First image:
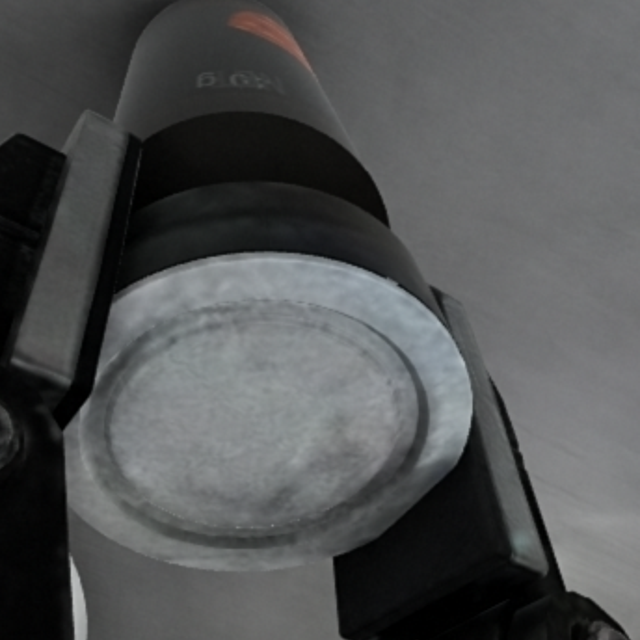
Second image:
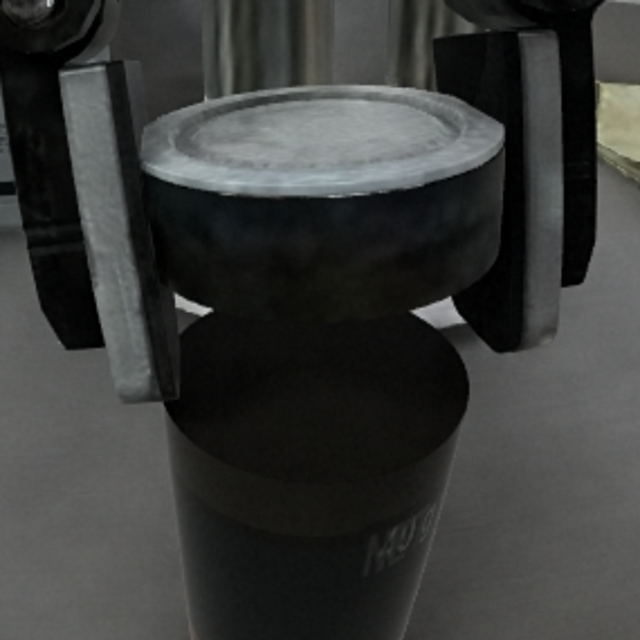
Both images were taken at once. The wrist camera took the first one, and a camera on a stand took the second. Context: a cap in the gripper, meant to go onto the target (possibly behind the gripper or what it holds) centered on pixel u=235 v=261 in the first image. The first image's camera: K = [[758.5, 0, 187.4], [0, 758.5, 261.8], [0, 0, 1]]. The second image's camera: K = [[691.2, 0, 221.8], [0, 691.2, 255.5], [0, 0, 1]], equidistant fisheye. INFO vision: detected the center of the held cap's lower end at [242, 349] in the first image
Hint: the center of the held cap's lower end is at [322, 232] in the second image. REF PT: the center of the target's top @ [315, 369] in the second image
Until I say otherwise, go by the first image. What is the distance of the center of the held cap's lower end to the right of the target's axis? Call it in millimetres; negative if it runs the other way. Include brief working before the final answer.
Leading end at [242, 349], target at [235, 261]
Gap along the axis ≈ 19.6 mm
Pushed straight on, it lands at [233, 262]
Its miss has a component of 1.6 px to the left
Scale that way ≈ 7.73 px/mm
Offset = 1.6 / 7.73 = 0.2 mm
Final answer: -0.2
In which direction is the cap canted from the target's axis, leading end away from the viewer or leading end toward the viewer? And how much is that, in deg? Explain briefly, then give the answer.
If it were straight, the cap would be seen about 35° from end-on
It's seen about 40° from end-on
Its rear end leans 40 - 35 = 5° away from the viewer, so its leading end points toward the viewer
Final answer: 5 degrees toward
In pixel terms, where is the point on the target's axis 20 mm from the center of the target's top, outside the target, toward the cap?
[244, 350]
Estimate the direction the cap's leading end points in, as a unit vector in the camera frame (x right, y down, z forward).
[-0.01, -0.55, 0.84]
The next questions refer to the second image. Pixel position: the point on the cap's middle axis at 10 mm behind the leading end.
[318, 148]
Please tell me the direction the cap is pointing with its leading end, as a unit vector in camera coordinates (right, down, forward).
[0.09, 0.90, 0.42]
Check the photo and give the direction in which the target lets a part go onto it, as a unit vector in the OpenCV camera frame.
[0.03, 0.88, 0.48]
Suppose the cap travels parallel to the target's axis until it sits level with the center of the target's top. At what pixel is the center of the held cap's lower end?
[316, 368]
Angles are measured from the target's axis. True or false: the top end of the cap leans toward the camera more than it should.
False
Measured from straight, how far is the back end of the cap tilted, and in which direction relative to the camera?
3°, away from the camera
